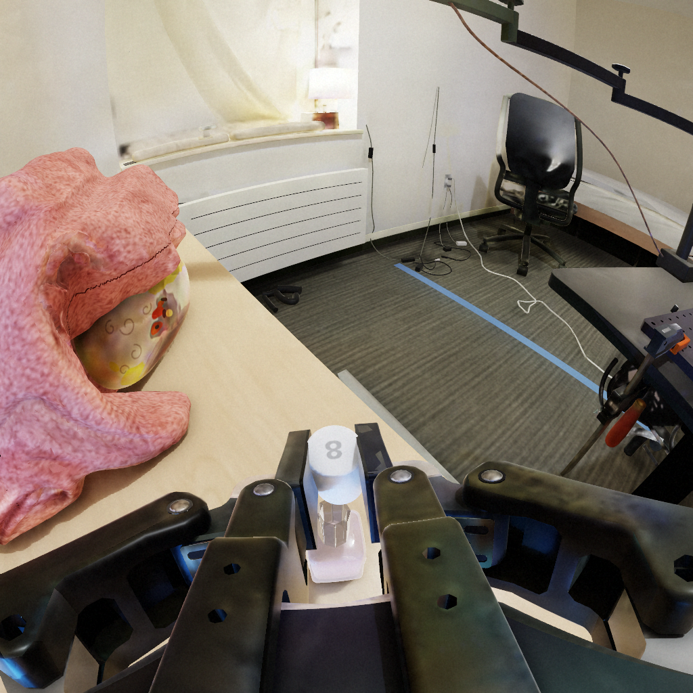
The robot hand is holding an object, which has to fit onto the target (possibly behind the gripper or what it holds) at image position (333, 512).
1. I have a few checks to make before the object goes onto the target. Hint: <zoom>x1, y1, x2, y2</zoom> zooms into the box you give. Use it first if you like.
<zoom>270, 420, 430, 580</zoom>
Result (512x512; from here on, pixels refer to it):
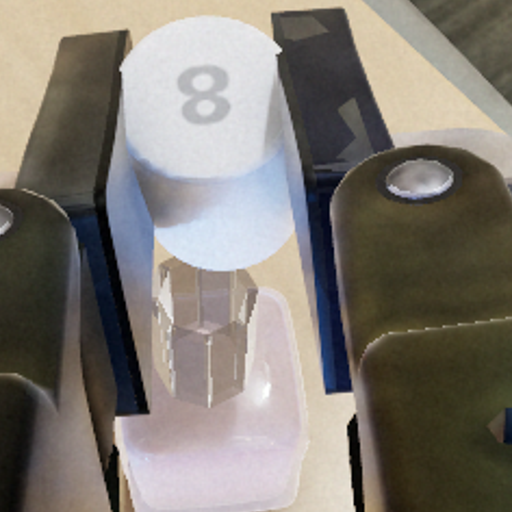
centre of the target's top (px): [202, 295]
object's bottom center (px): [223, 196]
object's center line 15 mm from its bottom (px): [213, 146]
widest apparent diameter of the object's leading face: 159 px
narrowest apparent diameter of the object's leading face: 146 px
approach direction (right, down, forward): [-0.02, 0.77, 0.63]
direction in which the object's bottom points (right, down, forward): [0.05, 0.66, 0.75]
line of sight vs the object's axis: 20.1 degrees
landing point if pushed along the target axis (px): [223, 258]
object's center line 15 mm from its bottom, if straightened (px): [223, 125]
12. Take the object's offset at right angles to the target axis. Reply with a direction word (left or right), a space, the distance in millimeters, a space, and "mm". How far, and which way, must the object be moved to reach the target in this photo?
left 2.6 mm
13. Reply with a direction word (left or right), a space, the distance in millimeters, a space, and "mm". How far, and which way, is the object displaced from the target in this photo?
right 2.6 mm
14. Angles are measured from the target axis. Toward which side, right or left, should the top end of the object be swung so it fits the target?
right
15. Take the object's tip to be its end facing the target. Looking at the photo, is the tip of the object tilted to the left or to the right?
To the right.
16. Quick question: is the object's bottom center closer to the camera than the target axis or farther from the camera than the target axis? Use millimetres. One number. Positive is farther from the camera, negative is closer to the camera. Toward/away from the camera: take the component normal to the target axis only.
5.0
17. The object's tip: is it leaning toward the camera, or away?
away
